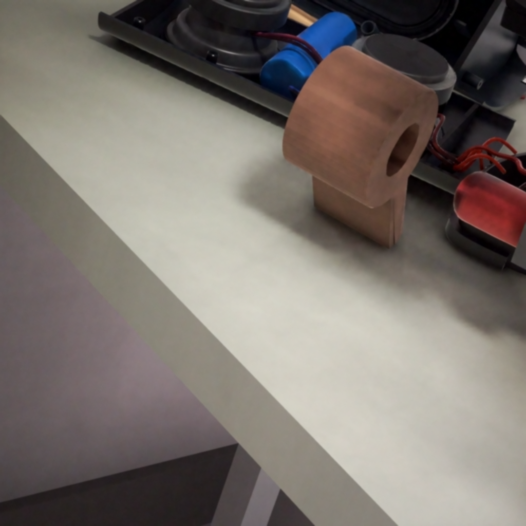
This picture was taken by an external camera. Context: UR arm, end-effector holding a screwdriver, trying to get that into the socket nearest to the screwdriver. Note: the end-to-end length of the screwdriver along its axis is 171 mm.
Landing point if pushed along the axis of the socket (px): (400, 155)
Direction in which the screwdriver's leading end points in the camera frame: [-0.81, -0.47, 0.34]
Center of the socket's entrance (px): (402, 149)
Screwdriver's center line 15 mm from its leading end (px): (497, 208)
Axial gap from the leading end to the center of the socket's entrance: 24 mm
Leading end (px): (458, 188)
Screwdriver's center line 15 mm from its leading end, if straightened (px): (496, 208)
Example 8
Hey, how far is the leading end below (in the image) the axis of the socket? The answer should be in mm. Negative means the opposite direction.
+2
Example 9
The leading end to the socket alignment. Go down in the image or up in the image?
Up
